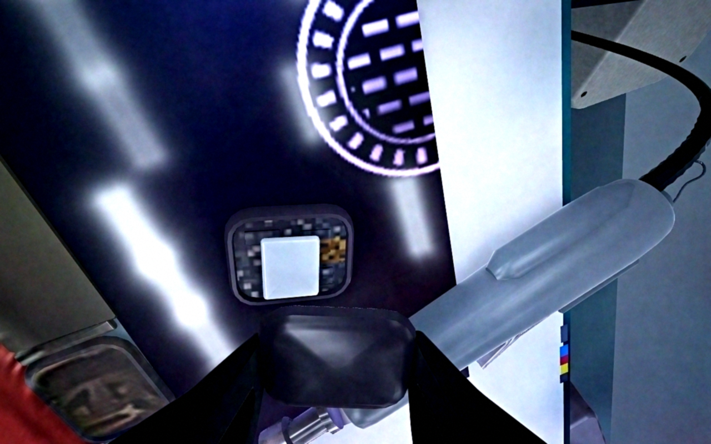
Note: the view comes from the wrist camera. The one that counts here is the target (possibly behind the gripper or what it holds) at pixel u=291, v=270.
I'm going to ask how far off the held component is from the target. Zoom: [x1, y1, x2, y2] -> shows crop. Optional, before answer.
[160, 134, 470, 444]
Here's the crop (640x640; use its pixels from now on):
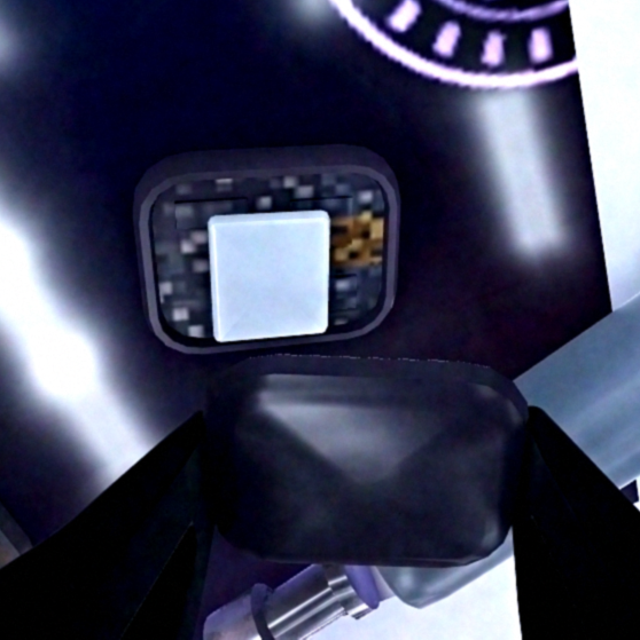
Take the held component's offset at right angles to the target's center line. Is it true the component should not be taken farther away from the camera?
Yes
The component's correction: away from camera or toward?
Toward the camera.
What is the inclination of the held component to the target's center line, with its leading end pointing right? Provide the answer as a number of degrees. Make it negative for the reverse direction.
13
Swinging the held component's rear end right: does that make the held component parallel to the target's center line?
Yes
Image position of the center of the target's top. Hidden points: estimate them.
[271, 282]
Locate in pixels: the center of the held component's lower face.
[365, 459]
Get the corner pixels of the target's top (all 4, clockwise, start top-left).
[206, 222], [331, 215], [329, 335], [213, 346]
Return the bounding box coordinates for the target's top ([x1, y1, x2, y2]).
[206, 215, 331, 346]
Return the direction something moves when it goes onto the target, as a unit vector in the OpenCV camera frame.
[-0.23, -0.41, 0.88]
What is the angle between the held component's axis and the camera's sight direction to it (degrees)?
46°
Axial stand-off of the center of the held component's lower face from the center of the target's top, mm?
35 mm
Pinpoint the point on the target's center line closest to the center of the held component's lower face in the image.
[292, 425]
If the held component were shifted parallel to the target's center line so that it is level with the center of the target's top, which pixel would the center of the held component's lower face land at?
[328, 314]
